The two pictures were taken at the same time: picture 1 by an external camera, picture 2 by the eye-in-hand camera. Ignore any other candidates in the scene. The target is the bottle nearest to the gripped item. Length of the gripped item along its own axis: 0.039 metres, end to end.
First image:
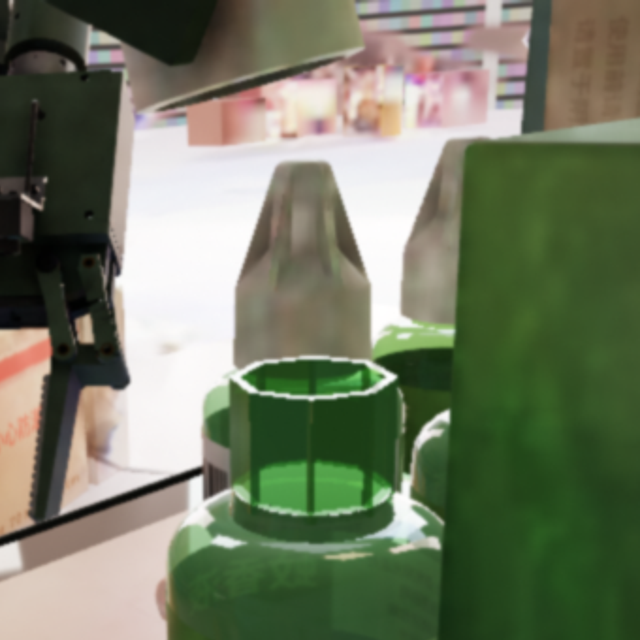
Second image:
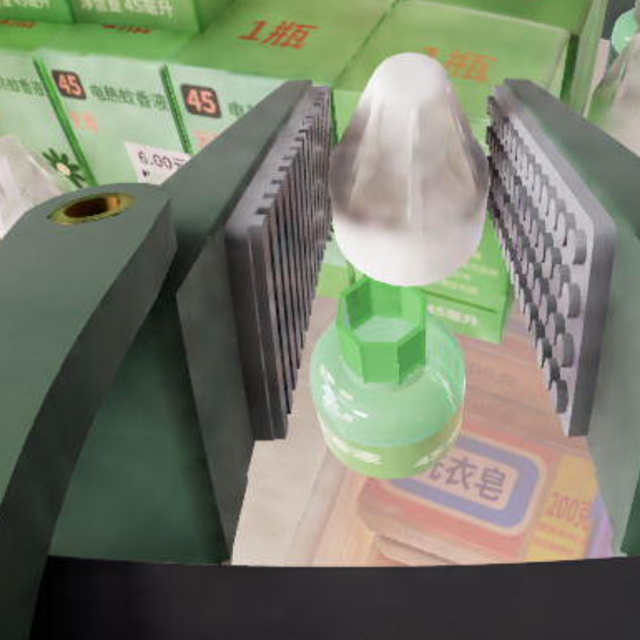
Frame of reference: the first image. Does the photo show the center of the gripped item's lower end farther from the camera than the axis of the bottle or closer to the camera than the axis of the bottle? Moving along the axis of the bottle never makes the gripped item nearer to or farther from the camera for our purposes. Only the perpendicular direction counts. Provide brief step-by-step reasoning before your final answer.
The first image: lower end at [248, 84], bottle at [312, 376]
The second image: lower end at [408, 218], bottle at [381, 309]
Let g be the gap along the axis, d the offset away from the first image's camera, and s the offset to the right in the first image
s ≈ -7.8 mm
In the first image it looks 34.0 mm out along the axis: 0.96 g + 0.26 d + 0.01 s = 34.0
In the second image it looks 6.2 mm across the axis (right is positive): -0.96 d - 0.27 s = 6.2
Solving: g = 36.7 mm, d = -4.3 mm
=> closer

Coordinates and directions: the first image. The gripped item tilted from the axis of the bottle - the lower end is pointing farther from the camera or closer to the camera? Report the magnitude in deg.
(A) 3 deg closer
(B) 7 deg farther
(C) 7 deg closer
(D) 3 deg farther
A

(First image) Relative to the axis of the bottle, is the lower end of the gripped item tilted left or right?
right
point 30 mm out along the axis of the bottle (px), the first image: [314, 137]
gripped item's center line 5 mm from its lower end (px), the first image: [238, 40]
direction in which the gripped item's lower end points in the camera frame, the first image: [0.26, 0.94, 0.23]
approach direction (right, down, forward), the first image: [0.05, 0.94, 0.33]
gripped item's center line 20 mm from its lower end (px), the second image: [409, 155]
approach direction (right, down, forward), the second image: [0.01, 0.52, 0.85]
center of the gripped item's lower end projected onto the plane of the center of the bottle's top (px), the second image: [411, 330]
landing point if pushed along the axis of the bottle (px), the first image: [251, 385]
